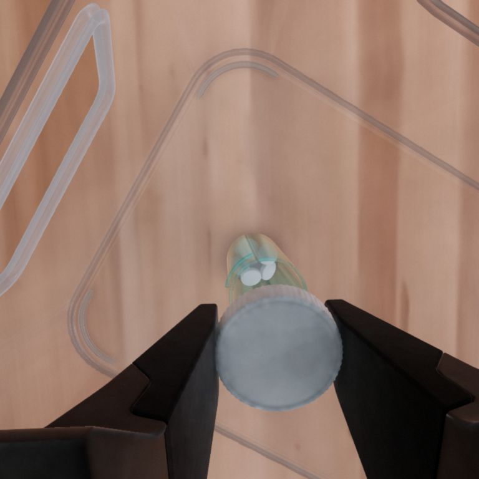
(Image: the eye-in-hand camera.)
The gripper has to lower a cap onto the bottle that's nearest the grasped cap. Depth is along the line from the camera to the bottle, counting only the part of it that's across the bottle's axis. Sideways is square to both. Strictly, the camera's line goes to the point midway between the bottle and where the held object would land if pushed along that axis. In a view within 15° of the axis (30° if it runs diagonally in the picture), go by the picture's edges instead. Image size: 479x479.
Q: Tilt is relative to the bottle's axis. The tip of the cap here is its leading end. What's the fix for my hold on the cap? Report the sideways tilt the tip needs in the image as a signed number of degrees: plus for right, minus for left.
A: -3°
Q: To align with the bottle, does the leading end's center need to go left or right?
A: Right
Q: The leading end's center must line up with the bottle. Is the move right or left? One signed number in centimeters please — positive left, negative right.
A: -0.2
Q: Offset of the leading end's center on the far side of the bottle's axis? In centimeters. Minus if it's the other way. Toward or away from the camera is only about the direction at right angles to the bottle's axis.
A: 0.0
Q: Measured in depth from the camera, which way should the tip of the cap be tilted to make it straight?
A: Away from the camera
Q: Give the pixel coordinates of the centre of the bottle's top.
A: (268, 297)
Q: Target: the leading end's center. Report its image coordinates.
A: (275, 340)
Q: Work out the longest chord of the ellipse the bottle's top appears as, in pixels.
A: 80
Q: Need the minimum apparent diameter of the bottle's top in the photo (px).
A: 77
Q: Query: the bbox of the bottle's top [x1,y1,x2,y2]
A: [228, 257, 308, 335]
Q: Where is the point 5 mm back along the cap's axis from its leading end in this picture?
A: (278, 352)
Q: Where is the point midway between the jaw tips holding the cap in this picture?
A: (270, 324)
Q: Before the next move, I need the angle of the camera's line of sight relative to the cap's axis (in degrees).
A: 28
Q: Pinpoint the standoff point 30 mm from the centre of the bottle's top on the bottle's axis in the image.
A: (283, 332)
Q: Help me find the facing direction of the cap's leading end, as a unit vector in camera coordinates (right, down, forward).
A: [-0.02, -0.26, 0.97]
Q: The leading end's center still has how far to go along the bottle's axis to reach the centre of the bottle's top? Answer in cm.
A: 3.2 cm
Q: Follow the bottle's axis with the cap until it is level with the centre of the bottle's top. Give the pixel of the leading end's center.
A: (262, 300)
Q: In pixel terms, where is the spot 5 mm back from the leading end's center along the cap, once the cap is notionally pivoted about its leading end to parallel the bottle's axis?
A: (278, 349)
